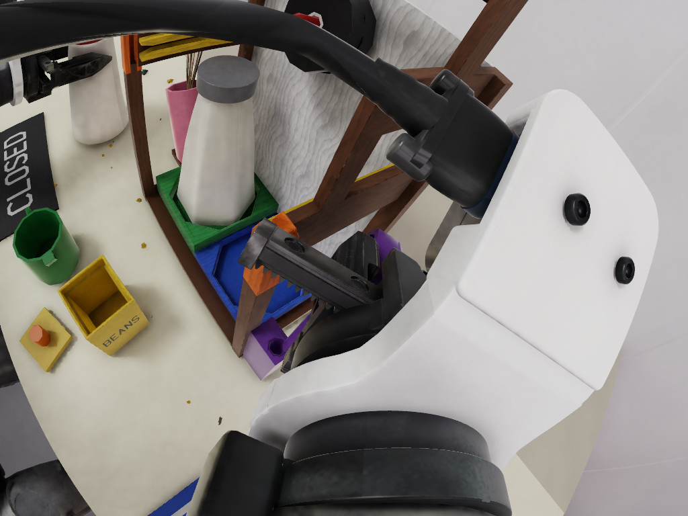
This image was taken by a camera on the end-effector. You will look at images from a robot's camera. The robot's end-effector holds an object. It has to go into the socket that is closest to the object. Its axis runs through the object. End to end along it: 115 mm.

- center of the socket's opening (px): [277, 346]
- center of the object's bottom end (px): [287, 348]
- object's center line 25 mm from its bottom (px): [302, 332]
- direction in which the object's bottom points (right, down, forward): [-0.51, 0.61, 0.60]
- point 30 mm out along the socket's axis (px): [285, 336]
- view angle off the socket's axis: 16°
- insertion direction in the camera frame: [-0.34, 0.45, 0.82]
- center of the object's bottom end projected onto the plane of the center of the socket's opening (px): [286, 349]
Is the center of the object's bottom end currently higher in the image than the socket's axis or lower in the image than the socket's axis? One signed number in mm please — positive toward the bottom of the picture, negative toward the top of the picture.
1.3
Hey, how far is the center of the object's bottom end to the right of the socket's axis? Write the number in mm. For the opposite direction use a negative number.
6.3
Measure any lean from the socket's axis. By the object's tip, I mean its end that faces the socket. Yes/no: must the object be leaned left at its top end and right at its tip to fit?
yes
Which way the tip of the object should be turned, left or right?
It should be turned to the right.
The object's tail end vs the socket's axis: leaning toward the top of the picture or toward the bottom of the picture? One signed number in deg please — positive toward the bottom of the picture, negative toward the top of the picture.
-14
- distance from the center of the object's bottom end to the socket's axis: 6.4 mm
